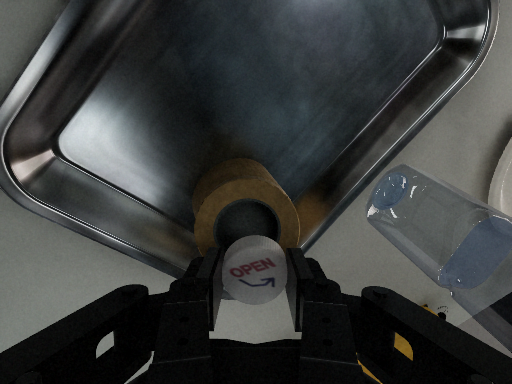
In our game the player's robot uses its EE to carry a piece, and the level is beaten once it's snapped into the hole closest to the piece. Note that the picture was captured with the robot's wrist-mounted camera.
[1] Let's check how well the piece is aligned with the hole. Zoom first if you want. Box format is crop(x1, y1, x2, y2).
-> crop(190, 140, 350, 300)
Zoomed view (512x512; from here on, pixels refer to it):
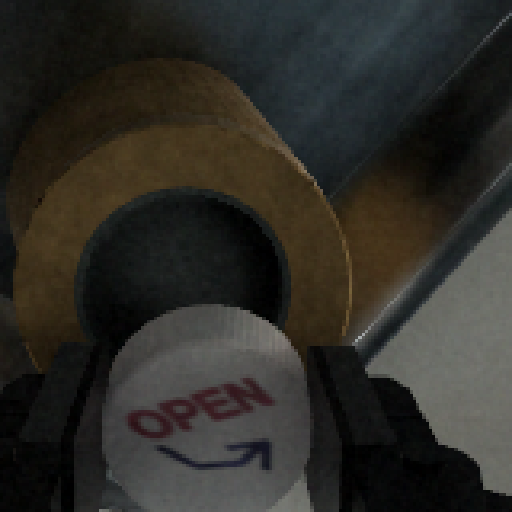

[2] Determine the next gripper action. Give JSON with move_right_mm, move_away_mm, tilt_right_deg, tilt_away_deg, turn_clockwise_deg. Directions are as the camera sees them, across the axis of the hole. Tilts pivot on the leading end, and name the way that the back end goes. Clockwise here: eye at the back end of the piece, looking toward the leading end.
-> {"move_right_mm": -4.1, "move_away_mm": -13.4, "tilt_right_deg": 1, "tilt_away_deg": -5, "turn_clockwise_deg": 0}

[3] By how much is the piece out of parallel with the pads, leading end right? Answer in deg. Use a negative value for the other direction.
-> 0
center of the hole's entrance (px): (183, 291)
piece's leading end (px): (207, 396)
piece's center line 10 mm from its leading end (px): (206, 428)
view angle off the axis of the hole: 17°
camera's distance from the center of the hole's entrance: 17.2 cm
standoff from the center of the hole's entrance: 12.8 mm
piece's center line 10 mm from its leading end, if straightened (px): (207, 423)
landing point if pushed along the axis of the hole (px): (206, 367)
